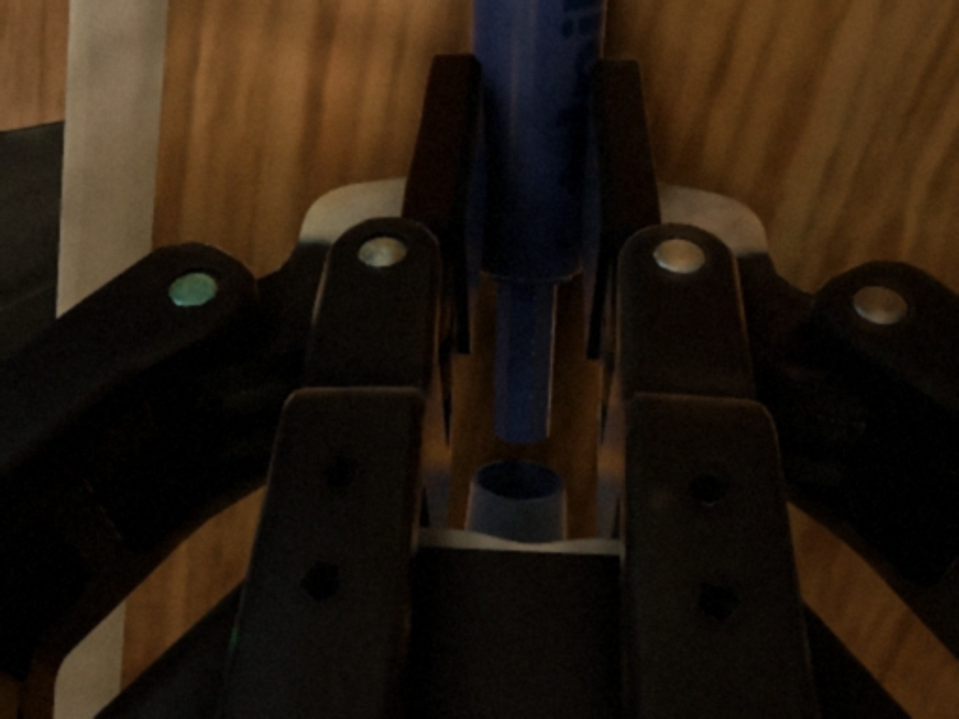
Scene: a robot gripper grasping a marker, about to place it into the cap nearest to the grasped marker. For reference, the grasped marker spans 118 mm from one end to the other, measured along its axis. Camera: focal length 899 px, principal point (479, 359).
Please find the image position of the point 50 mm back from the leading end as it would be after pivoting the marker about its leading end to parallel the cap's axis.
(544, 101)
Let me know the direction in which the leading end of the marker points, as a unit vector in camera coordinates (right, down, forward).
[-0.02, 0.94, 0.33]
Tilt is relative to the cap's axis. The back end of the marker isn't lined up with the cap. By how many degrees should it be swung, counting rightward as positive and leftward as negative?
+2°
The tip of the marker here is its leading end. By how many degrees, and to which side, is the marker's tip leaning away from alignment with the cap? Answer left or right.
2 degrees, right
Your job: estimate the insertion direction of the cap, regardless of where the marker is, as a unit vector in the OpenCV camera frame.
[-0.05, 0.94, 0.33]
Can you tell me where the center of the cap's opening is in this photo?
(518, 479)
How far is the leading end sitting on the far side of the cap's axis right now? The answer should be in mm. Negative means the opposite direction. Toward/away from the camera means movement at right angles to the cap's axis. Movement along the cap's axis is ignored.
2
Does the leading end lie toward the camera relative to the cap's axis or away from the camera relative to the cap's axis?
away
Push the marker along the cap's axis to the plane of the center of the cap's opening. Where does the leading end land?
(518, 474)
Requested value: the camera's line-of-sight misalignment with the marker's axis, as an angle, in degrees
66°
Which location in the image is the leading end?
(521, 432)
